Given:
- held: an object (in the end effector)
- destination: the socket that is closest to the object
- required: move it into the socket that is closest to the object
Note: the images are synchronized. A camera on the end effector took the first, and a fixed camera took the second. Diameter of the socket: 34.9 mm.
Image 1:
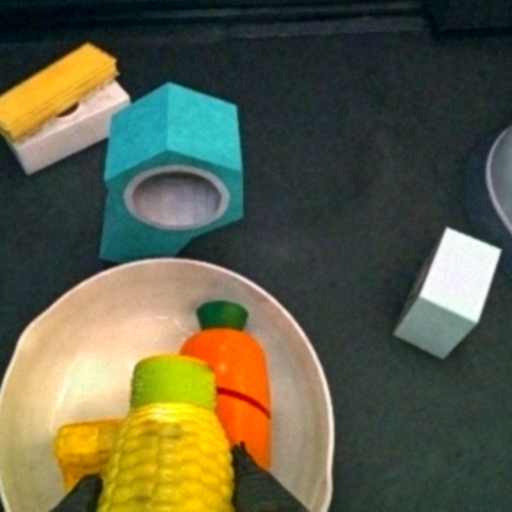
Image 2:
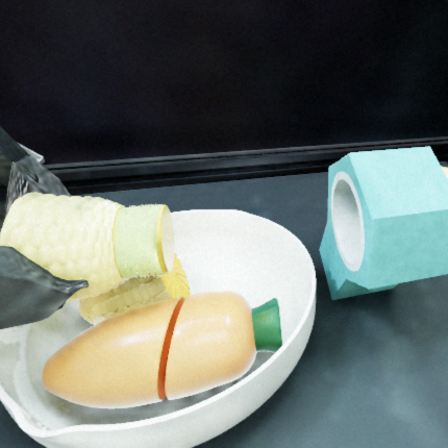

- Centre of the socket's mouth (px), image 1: (176, 200)
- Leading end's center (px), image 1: (173, 369)
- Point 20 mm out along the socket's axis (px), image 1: (176, 243)
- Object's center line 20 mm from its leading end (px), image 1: (171, 439)
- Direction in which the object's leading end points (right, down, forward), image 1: [0.03, -0.78, 0.63]
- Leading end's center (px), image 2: (168, 238)
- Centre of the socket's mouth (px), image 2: (345, 221)
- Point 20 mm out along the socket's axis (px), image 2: (298, 227)
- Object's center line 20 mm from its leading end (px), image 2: (106, 244)
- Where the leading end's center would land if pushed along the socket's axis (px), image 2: (345, 215)
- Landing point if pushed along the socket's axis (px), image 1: (175, 196)
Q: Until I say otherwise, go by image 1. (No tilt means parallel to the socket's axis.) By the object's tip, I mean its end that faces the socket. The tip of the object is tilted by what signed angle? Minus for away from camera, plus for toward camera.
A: -2°
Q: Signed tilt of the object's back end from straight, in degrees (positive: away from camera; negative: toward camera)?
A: -2°
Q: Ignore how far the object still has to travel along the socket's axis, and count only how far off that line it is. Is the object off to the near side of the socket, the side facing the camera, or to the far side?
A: near
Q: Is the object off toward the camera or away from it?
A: toward
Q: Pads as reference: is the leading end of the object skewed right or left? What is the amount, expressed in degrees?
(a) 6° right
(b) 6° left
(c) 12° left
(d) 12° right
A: a
